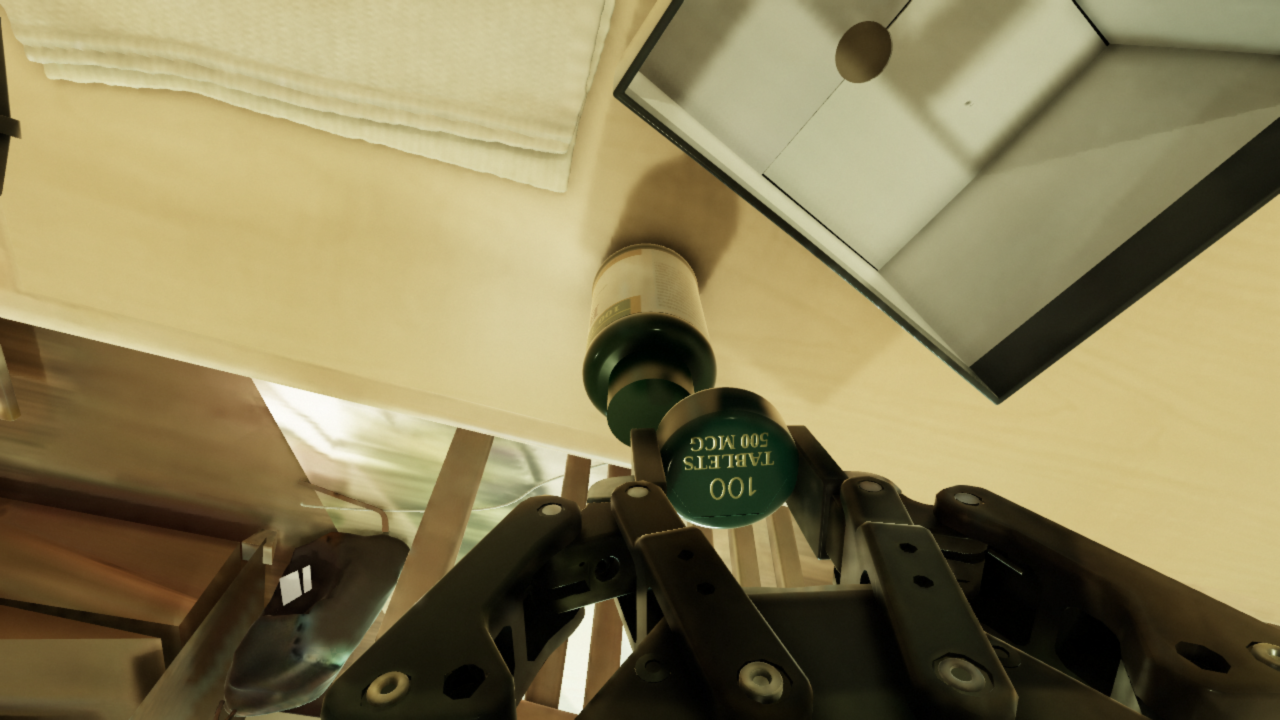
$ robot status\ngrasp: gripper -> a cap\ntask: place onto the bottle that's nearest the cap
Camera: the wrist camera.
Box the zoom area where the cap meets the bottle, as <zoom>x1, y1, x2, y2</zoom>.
<zoom>520, 250, 890, 620</zoom>
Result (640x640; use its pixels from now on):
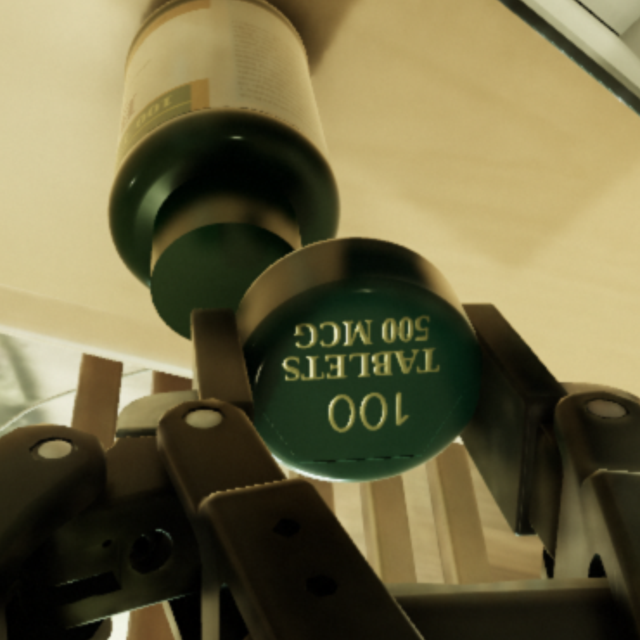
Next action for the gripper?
Tilt the cap's back end 5° to the far side, pivoting on its leading end. Shift the cap 20.0 mm left and 4.8 mm to the far side. Then slide it straight on.
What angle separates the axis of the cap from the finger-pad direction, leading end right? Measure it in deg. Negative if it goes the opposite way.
+2
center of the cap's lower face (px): (346, 335)
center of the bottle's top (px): (228, 287)
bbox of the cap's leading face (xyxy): [231, 235, 461, 426]
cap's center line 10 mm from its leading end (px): (355, 371)
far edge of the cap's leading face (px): (355, 425)
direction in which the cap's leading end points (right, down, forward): [-0.01, -0.44, 0.90]
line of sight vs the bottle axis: 37°
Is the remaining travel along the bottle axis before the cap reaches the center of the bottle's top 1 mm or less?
no
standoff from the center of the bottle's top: 23.7 mm
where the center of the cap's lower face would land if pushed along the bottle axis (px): (329, 254)
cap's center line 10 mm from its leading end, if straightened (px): (354, 376)
